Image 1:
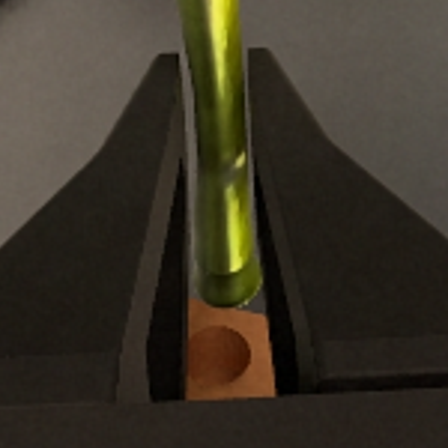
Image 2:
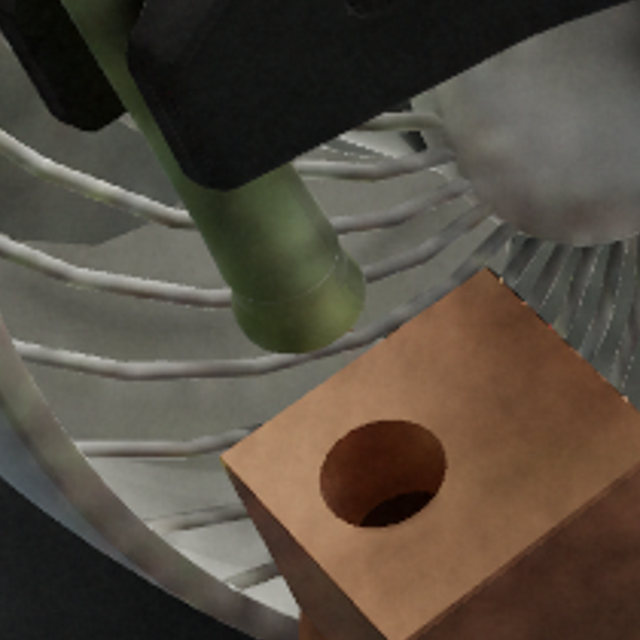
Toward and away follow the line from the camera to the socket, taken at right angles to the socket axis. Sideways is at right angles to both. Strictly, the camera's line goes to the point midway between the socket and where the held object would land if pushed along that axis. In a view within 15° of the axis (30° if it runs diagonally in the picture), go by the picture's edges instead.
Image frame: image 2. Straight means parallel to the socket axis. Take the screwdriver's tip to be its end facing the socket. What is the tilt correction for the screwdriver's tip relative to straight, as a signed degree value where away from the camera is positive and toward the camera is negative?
-3°
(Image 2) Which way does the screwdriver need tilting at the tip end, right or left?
Left
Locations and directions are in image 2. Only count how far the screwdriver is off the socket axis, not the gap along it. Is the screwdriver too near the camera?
No
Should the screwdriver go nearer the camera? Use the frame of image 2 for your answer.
Yes
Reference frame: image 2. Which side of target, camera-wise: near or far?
Far.
